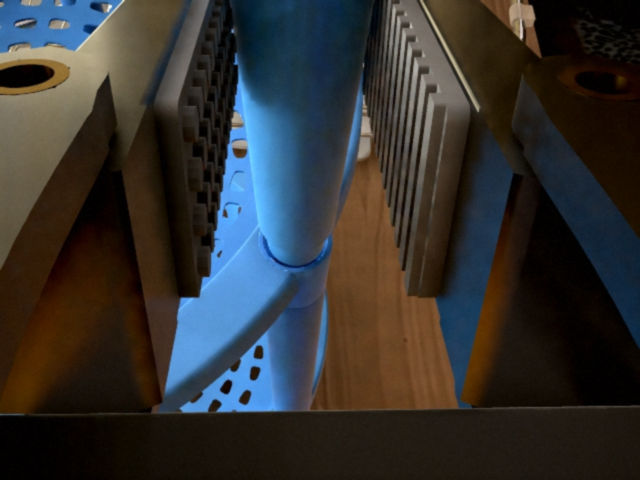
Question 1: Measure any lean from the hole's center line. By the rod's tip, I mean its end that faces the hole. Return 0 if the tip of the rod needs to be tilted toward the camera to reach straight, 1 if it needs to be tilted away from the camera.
0
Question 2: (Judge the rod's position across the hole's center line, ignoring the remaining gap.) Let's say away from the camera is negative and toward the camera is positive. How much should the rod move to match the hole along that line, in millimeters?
-1.8 mm
